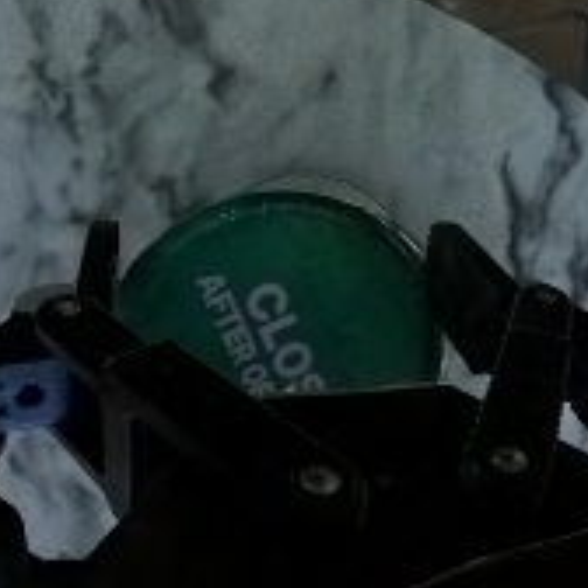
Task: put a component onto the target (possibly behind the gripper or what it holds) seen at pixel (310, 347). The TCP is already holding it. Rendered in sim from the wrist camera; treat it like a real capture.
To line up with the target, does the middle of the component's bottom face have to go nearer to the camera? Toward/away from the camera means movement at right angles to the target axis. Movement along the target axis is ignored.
no
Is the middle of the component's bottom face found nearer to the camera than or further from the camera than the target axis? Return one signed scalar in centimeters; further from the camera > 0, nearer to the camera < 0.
-0.6
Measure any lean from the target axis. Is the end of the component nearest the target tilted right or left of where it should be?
left
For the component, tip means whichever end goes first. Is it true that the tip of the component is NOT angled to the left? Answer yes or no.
no
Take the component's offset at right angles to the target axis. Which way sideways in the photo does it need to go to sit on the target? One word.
right
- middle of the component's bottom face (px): (272,361)
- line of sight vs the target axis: 21 deg
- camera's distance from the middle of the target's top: 19.9 cm
